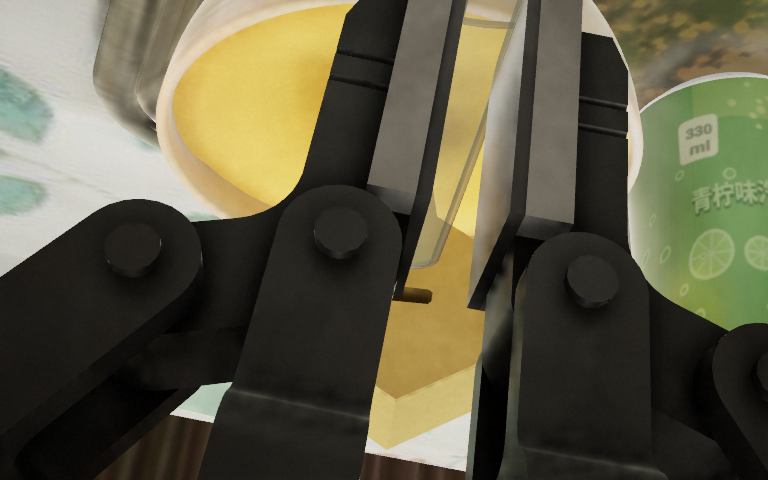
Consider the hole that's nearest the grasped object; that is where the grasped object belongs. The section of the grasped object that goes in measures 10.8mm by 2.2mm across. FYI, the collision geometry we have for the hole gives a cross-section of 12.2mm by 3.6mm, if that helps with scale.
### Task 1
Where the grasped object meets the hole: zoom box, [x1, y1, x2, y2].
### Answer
[350, 230, 470, 350]
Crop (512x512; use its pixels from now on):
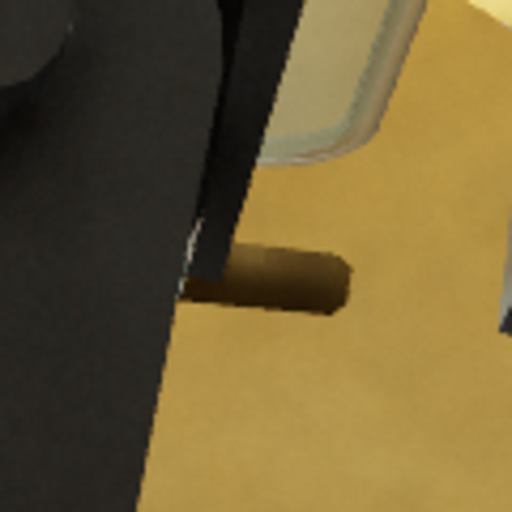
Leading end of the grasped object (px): (245,157)
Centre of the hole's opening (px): (230,273)
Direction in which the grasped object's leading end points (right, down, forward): [-0.12, 0.46, 0.88]
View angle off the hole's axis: 26°
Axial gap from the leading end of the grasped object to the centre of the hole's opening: 15.6 mm
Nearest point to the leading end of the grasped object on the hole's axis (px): (254,127)
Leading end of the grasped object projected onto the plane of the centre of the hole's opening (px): (223,302)

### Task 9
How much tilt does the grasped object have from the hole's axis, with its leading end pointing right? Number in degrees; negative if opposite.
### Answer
-4

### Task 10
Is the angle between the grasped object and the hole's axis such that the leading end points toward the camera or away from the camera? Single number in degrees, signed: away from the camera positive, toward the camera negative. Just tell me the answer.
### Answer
1
